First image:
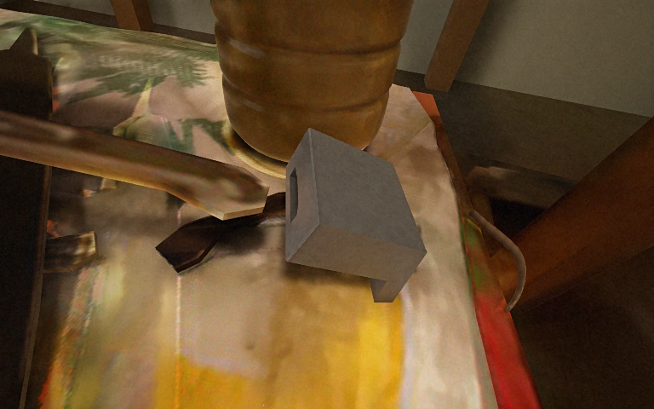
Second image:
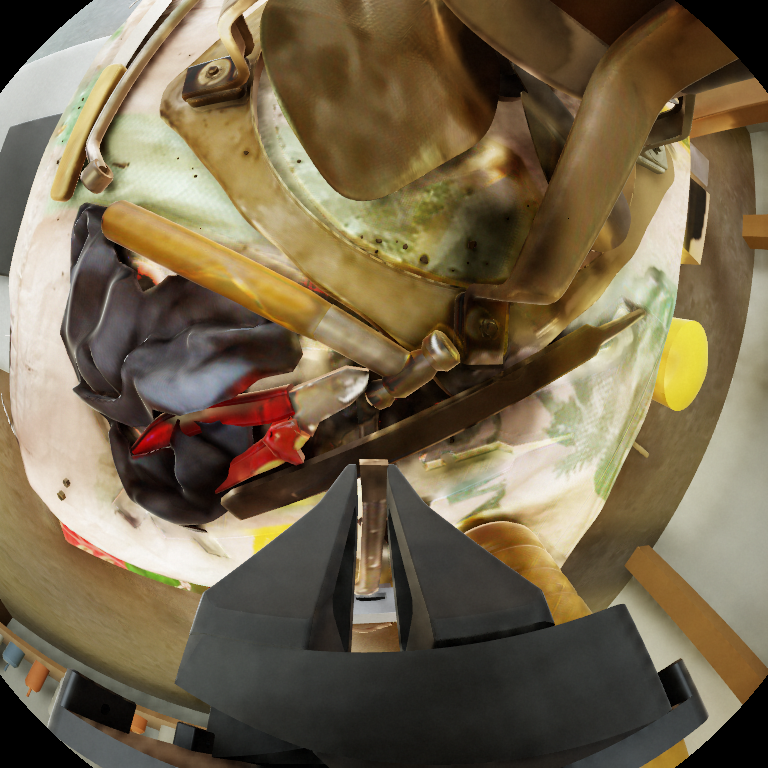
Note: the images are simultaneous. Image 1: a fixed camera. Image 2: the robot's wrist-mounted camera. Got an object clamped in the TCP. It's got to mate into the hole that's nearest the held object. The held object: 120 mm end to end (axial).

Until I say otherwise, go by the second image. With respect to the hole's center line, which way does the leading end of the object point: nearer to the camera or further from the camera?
nearer

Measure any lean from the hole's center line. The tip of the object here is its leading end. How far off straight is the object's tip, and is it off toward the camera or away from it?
5°, toward the camera

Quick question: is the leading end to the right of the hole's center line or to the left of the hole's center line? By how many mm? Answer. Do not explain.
4.8 mm left

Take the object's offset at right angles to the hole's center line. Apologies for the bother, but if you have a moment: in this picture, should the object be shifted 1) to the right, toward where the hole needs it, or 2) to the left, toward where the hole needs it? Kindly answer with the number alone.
1

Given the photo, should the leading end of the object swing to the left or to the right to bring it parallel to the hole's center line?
left

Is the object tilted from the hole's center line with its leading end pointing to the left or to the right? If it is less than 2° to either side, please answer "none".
none
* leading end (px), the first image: [268, 198]
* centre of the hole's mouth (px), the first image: [293, 192]
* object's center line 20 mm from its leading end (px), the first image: [186, 181]
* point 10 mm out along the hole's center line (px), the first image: [260, 182]
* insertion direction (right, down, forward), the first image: [0.86, 0.27, 0.43]
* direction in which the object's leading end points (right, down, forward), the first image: [0.91, 0.20, 0.37]
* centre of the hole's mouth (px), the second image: [371, 596]
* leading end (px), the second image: [363, 593]
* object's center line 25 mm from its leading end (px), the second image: [364, 578]
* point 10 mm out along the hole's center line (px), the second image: [372, 592]
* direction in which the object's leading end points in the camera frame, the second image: [-0.06, 0.84, 0.54]
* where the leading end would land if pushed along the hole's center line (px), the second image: [363, 596]
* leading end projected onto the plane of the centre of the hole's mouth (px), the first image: [293, 205]

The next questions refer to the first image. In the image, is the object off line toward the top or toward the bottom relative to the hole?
Toward the bottom

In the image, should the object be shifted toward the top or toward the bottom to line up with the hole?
Toward the top

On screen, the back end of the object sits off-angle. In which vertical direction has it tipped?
Down

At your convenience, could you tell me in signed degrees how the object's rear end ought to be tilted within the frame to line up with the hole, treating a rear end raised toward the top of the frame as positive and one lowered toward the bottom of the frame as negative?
+4°
